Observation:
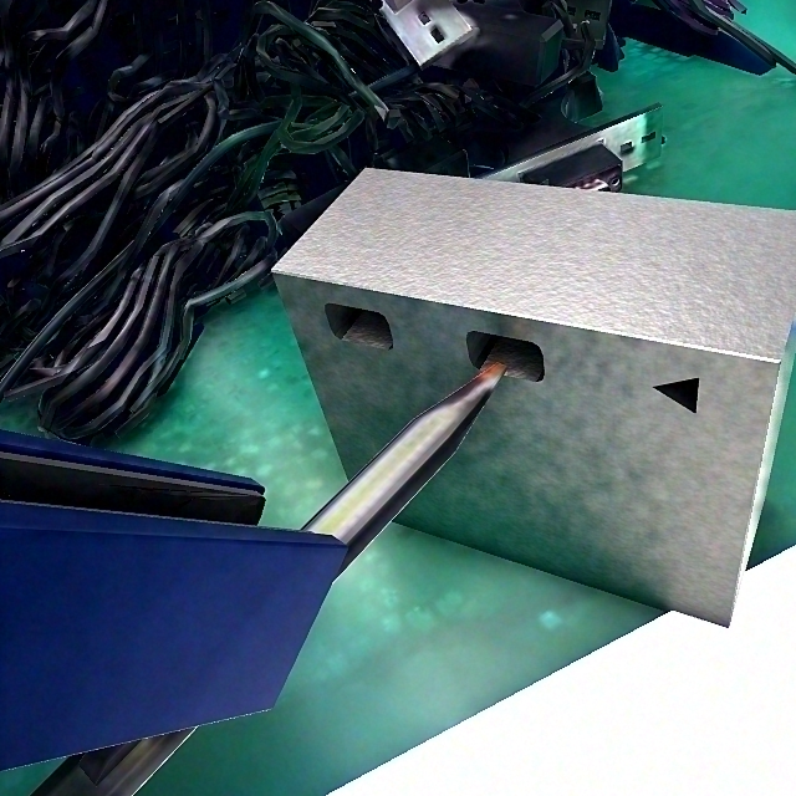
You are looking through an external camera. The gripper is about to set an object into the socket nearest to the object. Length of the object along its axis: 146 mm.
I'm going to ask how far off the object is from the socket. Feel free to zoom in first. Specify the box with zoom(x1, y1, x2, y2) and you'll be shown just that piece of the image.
zoom(360, 310, 580, 530)
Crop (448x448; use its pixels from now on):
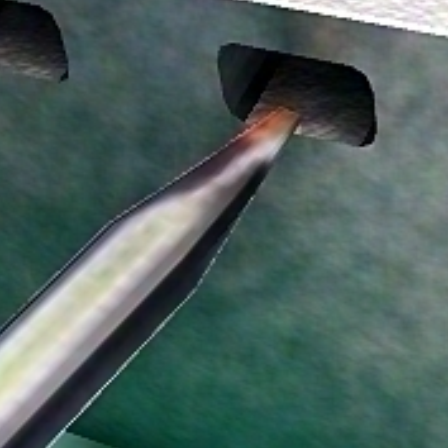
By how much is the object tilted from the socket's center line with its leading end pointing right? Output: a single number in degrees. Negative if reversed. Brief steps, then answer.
Leading end at (291, 113)
30 mm back along its center line: (80, 328)
If it were straight, that would be at (149, 354)
The difference has a component of 73.4 px left
At about 11.98 px/mm, that's 73.4 / 11.98 = 6.1 mm
Its tail end leans asin(6.1 / 30) = 12° that way, so its leading end points right
Answer: 12
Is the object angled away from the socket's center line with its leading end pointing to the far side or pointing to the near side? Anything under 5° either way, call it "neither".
near side
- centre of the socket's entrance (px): (295, 95)
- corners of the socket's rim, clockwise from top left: (213, 39), (371, 69), (378, 151), (226, 118)
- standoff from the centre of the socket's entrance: 2.3 mm
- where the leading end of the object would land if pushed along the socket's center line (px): (300, 97)
